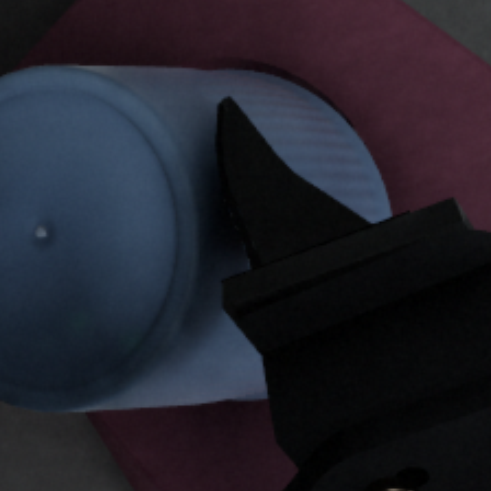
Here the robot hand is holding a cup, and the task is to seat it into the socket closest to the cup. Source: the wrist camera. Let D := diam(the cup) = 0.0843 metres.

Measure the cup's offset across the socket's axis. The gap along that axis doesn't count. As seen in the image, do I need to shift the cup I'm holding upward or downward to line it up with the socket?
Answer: upward
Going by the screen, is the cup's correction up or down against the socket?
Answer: The correction is up on the screen.
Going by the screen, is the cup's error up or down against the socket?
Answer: The error is down on the screen.
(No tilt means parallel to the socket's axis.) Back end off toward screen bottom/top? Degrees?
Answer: Toward screen bottom, 5°
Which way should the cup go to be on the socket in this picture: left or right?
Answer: left
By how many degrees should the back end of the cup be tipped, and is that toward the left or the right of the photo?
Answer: 8°, toward the right.
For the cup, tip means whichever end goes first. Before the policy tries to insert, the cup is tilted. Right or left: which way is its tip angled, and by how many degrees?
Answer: Right, 8 degrees
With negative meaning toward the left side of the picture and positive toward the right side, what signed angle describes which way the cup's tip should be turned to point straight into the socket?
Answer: -8°
